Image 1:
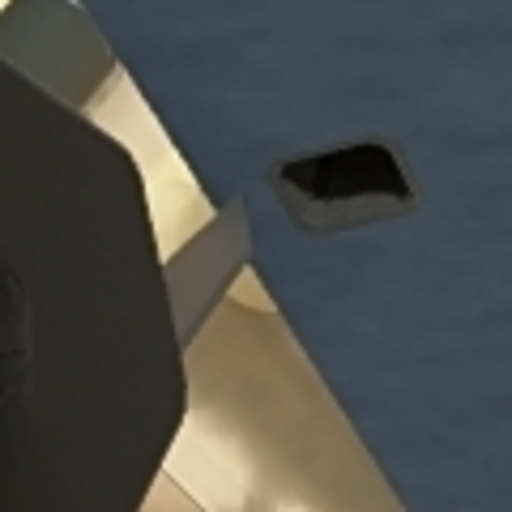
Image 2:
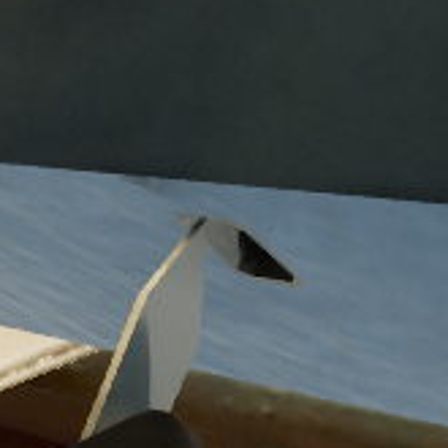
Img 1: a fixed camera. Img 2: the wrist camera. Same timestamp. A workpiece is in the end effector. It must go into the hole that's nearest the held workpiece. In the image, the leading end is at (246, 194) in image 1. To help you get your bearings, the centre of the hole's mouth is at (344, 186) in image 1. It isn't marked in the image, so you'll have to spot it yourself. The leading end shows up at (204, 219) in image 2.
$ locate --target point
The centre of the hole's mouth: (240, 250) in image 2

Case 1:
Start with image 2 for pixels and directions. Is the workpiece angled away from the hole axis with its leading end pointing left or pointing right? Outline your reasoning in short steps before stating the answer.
Leading end at (204, 219)
10 mm back along its center line: (155, 341)
If it were straight, that would be at (139, 345)
The difference has a component of 13.5 px right
At about 15.11 px/mm, that's 13.5 / 15.11 = 0.9 mm
Its back end leans asin(0.9 / 10) = 5° that way, so its leading end points left
Answer: Left
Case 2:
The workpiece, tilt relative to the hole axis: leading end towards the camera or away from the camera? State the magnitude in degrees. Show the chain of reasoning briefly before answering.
If it were straight, the workpiece would be seen about 72° from end-on
It's seen about 60° from end-on
Its back end leans 72 - 60 = 12° towards the camera, so its leading end points away from the camera
Answer: 12° away
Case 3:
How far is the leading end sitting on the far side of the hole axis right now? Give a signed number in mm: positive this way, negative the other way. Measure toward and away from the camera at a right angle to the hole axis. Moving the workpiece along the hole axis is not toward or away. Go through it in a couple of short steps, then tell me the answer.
Image 2: leading end at (204, 219), hole at (240, 250)
Image 1: leading end at (246, 194), hole at (344, 186)
Let g be the gap along the axis, d the offset away from image 2's camera, and s the offset to the right in image 2
s ≈ -3.3 mm
In image 2 it looks -0.8 mm out along the axis: 0.95 g + 0.31 d = -0.8
In image 1 it looks -6.3 mm across the axis (right is positive): 0.96 d + 0.28 s = -6.3
Solving: g = 1.0 mm, d = -5.6 mm
Answer: -5.6
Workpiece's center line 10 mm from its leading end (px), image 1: (191, 276)
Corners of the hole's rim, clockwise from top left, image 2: (179, 218), (237, 224), (301, 283), (243, 274)
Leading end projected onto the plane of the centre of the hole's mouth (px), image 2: (210, 207)
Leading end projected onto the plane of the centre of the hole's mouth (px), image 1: (249, 185)
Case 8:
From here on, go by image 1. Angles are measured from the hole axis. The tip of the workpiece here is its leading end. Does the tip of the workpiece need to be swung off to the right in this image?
No.
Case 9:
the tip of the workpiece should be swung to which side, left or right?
left
